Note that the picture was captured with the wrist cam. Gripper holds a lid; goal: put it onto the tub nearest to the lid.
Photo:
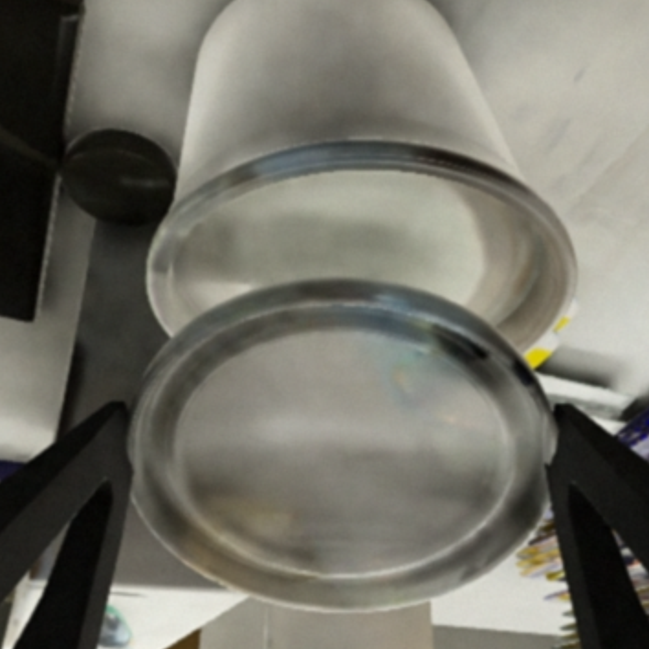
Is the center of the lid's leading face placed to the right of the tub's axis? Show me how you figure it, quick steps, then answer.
Leading end at [339, 454], tub at [358, 310]
Gap along the axis ≈ 30.1 mm
Pushed straight on, it lands at [339, 330]
Its miss has a component of 19.8 px to the left
Scale that way ≈ 4.46 px/mm
Offset = 19.8 / 4.46 = 4.4 mm
Final answer: No
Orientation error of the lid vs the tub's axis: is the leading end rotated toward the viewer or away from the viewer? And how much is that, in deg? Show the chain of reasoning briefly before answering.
If it were straight, the lid would be seen about 68° from end-on
It's seen about 44° from end-on
Its rear end leans 68 - 44 = 24° toward the viewer, so its leading end points away from the viewer
Final answer: Away, 24 deg
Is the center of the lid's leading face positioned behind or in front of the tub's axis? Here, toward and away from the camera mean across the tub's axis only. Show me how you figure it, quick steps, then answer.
Leading end at [339, 454], tub at [358, 310]
Gap along the axis ≈ 30.1 mm
Pushed straight on, it lands at [339, 330]
Its miss has a component of 19.9 px away from the viewer
Scale that way ≈ 2.45 px/mm
Offset = 19.9 / 2.45 = 8.1 mm
Final answer: Behind
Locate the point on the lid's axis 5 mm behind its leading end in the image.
[338, 472]
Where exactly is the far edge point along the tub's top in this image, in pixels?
[357, 404]
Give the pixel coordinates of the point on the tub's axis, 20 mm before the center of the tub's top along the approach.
[360, 391]
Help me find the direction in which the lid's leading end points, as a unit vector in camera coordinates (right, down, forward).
[0.04, -0.55, 0.84]
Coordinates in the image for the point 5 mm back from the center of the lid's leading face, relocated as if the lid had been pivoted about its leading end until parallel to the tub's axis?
[339, 477]
